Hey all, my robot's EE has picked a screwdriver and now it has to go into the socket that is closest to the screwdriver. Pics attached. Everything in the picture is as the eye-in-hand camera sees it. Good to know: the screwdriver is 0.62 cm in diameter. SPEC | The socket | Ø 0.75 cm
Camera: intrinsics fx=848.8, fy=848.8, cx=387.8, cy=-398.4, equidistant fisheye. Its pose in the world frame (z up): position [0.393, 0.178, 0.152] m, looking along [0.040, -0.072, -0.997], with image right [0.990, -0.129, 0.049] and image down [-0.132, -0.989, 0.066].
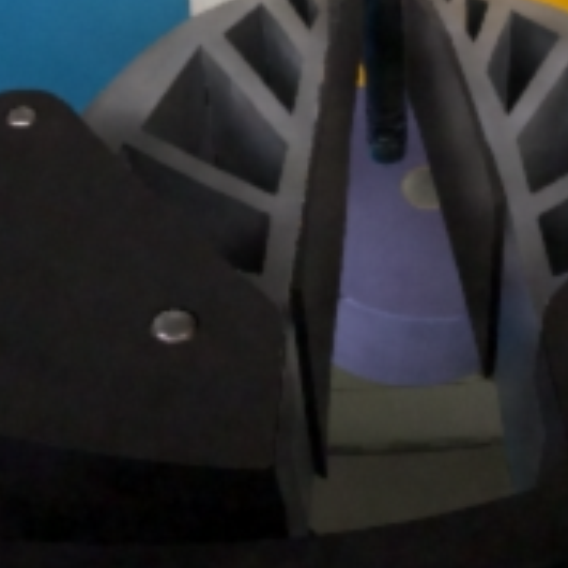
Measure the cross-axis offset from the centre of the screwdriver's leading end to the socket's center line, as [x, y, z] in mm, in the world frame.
[6.7, -1.6, 1.7]

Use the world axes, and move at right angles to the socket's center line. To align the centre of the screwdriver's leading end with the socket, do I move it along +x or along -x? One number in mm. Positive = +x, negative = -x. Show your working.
Move right ≈ 7.1 mm, along [0.96, -0.21, 0.16]
Move to the far side ≈ -0.6 mm, along [0.21, 0.25, -0.95]
x: 7.1 × 0.96 + -0.6 × 0.21 = 6.7 mm
Final answer: 6.7

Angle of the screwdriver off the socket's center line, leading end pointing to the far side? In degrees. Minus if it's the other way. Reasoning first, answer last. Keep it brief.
Leading end at (387, 152)
30 mm back along its center line: (383, 6)
If it were straight, that would be at (399, 33)
The difference has a component of 27.4 px to the far side
At about 5.45 px/mm, that's 27.4 / 5.45 = 5.0 mm
Its rear end leans asin(5.0 / 30) = 10° that way, so its leading end points to the near side
Final answer: -10

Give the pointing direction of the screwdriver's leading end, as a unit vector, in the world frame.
[-0.11, -0.99, -0.11]

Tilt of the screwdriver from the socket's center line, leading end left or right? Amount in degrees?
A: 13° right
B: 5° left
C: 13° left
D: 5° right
D

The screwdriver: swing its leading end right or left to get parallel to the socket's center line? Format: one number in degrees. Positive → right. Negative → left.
-5
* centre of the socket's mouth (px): (428, 187)
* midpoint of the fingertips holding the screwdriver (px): (383, 23)
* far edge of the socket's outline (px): (430, 168)
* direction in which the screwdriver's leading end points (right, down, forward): [0.02, 0.98, 0.17]
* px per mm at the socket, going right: 6.3
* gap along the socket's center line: 8.5 mm
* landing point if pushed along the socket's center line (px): (384, 179)
